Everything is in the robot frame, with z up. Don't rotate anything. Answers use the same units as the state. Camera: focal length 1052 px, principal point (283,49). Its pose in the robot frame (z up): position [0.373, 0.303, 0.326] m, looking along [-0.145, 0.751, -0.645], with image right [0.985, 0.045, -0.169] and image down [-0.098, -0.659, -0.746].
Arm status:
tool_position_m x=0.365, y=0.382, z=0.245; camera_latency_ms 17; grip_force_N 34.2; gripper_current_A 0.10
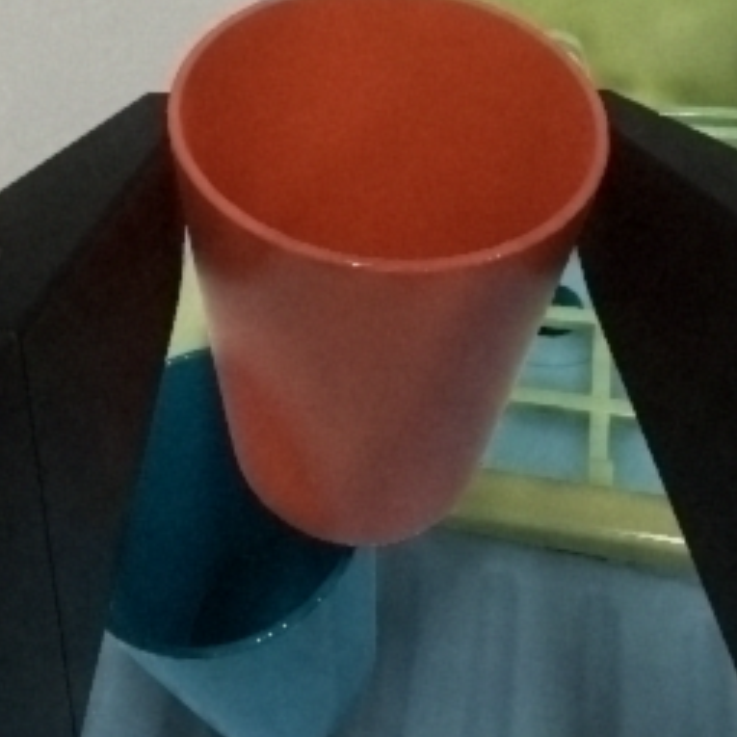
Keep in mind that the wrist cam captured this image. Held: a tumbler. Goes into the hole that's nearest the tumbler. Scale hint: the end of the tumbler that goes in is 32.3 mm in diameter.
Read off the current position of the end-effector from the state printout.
x=0.365, y=0.382, z=0.245
